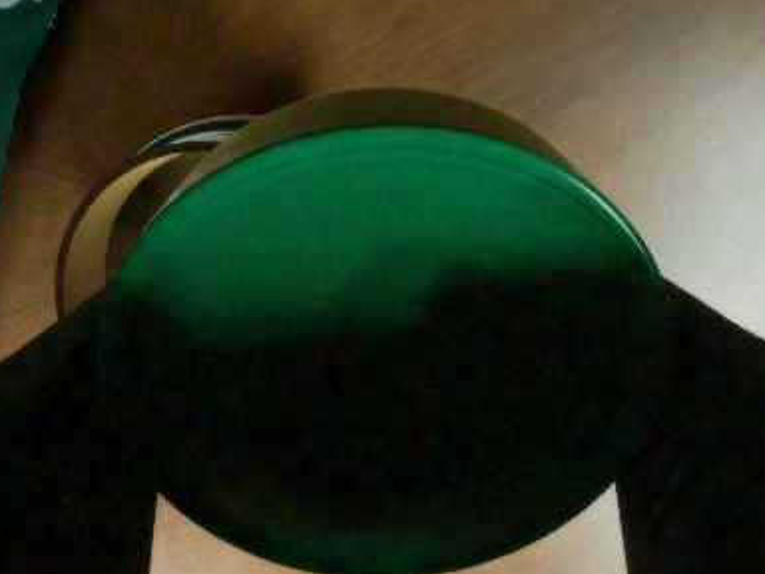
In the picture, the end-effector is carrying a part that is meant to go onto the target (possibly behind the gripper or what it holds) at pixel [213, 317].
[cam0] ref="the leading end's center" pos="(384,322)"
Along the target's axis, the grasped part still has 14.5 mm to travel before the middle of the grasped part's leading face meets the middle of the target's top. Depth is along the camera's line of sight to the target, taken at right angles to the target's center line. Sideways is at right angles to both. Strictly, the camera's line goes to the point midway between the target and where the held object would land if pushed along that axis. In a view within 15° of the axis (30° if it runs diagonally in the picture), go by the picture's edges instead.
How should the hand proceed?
Tilt the part's rear end 5° left and 12° closer to the camera, pivoting on its leading end. Move the part 24.0 mm left and 14.6 mm farther from the camera. Then guide it straight on.
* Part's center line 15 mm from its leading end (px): (388,388)
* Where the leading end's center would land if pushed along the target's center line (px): (382,292)
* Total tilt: 13°
